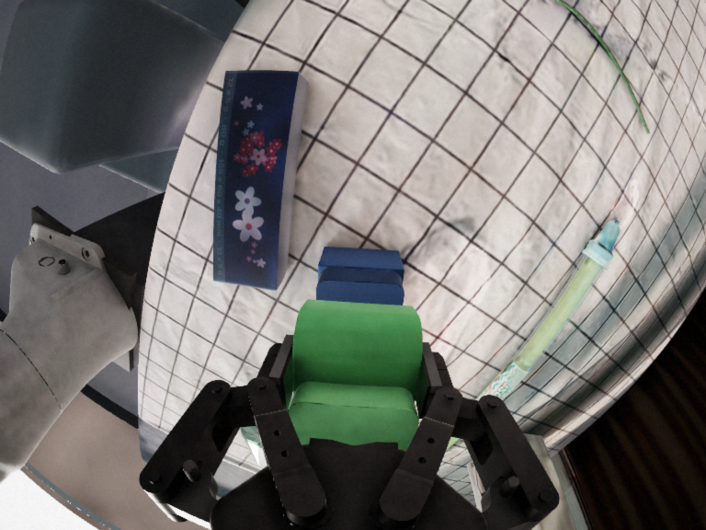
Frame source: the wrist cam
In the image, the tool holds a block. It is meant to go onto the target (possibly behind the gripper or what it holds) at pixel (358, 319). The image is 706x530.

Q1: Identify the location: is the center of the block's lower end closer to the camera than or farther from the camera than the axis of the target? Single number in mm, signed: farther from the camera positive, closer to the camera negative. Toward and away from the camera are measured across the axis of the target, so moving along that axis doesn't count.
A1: 0

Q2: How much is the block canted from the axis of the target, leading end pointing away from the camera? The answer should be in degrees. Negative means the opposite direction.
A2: 18

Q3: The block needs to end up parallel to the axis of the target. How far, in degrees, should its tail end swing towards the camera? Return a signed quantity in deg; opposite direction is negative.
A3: -18

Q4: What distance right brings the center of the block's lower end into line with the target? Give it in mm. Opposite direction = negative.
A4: 0

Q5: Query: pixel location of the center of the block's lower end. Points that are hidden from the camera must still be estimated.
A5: [356, 352]

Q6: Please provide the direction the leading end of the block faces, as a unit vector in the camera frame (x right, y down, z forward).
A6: [0.03, -0.12, 0.99]

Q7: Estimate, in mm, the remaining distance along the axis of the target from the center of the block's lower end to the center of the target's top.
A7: 36 mm

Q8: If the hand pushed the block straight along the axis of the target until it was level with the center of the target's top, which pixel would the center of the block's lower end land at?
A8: [357, 318]
